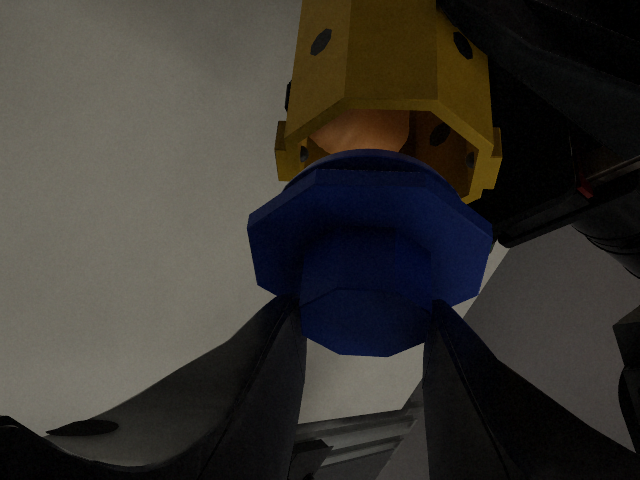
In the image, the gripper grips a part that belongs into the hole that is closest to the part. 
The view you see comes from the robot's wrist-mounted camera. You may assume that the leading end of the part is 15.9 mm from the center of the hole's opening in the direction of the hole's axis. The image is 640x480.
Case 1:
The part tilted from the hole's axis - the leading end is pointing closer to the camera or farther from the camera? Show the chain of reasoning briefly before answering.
If it were straight, the part would be seen about 54° from end-on
It's seen about 50° from end-on
Its back end leans 54 - 50 = 4° closer to the camera, so its leading end points farther from the camera
=> Farther

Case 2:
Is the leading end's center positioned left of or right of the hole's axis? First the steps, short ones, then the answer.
Leading end at (370, 206), hole at (385, 169)
Gap along the axis ≈ 15.9 mm
Pushed straight in, it lands at (372, 147)
Its miss has a component of 13.8 px left
Scale that way ≈ 4.44 px/mm
Offset = 13.8 / 4.44 = 3.1 mm
=> Left

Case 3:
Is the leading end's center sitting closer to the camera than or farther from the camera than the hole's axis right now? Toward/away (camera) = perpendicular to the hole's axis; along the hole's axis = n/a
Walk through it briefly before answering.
Leading end at (370, 206), hole at (385, 169)
Gap along the axis ≈ 15.9 mm
Pushed straight in, it lands at (372, 147)
Its miss has a component of 21.5 px closer to the camera
Scale that way ≈ 2.83 px/mm
Offset = 21.5 / 2.83 = 7.6 mm
=> Closer

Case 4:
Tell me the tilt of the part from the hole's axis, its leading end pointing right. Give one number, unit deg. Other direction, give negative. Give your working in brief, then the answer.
Leading end at (370, 206)
20 mm back along its center line: (366, 285)
If it were straight, that would be at (366, 289)
The difference has a component of 0.1 px right
At about 5.17 px/mm, that's 0.1 / 5.17 = 0.0 mm
Its back end leans asin(0.0 / 20) = 0° that way
=> 0

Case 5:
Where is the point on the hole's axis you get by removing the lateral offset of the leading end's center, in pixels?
(383, 227)
